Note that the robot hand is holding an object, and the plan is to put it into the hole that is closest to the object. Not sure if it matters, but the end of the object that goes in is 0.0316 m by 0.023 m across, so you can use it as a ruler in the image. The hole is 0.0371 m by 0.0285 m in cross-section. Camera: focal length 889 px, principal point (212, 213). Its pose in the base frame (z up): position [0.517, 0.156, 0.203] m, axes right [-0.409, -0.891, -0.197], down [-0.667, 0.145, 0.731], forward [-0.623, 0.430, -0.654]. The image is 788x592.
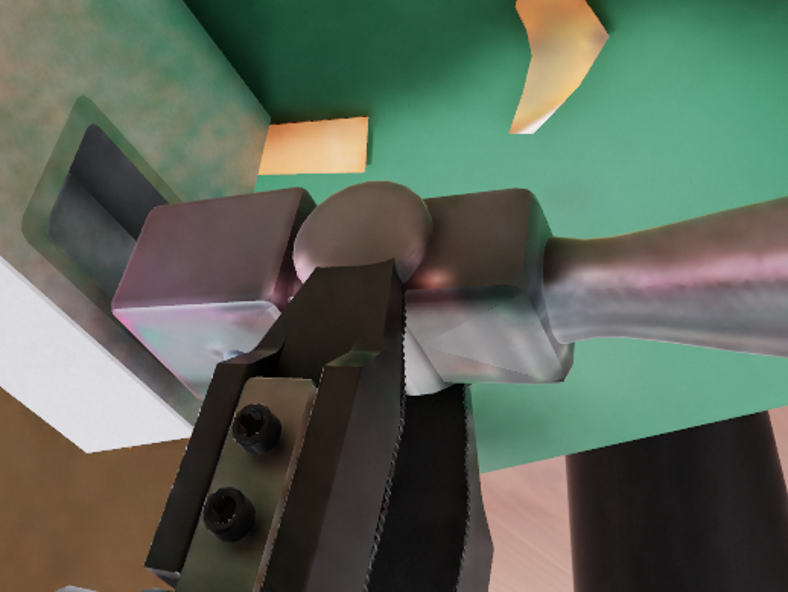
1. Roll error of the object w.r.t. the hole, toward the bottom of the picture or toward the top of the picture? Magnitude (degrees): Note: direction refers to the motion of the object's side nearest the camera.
2° down

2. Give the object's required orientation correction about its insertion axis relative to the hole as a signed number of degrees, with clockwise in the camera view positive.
2°

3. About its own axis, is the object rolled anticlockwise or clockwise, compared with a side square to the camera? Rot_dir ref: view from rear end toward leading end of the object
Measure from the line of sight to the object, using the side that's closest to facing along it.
Clockwise

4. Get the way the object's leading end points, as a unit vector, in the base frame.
[-0.08, 0.99, -0.12]

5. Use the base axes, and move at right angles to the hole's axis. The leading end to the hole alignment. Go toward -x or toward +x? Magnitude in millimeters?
9.7 mm +x

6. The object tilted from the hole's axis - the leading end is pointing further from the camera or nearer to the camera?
Further

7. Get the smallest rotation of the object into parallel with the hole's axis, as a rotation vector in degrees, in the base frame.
[7, 1, 5]

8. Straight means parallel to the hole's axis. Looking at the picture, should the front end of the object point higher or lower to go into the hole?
lower

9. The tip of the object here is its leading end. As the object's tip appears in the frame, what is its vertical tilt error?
Tip tilted up
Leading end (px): (173, 305)
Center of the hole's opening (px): (132, 237)
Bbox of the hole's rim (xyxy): [41, 118, 203, 355]
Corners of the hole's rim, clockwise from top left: (91, 118), (203, 241), (172, 355), (41, 232)
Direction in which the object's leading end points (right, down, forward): [-0.83, 0.10, 0.55]
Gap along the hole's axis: 5.6 mm
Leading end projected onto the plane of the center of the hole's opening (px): (150, 312)
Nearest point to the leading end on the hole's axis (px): (155, 230)
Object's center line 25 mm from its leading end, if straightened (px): (291, 275)
